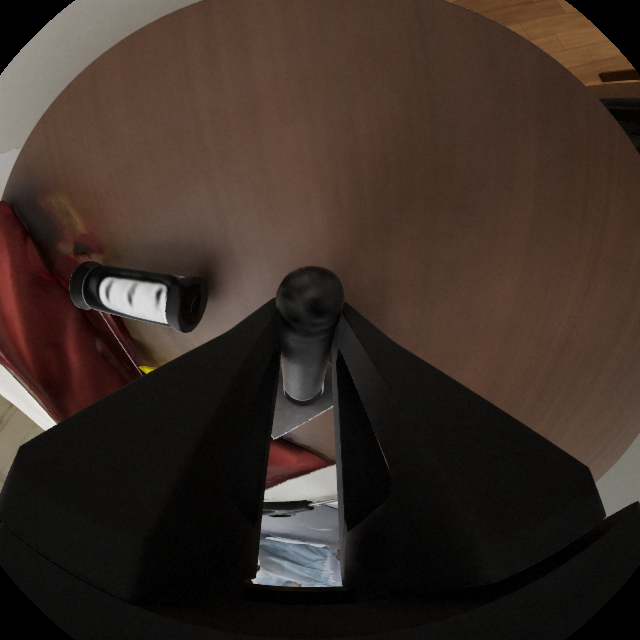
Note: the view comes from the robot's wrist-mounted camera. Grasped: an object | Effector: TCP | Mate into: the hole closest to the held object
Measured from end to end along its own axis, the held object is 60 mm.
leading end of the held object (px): (302, 386)
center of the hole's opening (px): (303, 386)
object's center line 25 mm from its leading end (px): (304, 356)
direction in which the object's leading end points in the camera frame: [-0.08, 0.61, 0.79]
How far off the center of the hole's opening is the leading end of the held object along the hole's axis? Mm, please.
Can't tell exactly from nearly end-on: roughly 0 to 7 mm. A look from the side would settle it.
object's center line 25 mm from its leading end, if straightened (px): (302, 374)
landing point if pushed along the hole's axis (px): (302, 386)
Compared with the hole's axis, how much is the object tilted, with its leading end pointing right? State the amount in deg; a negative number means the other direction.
-1
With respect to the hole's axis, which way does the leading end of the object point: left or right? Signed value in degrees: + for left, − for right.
1
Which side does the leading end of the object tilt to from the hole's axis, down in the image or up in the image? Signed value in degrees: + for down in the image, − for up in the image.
15
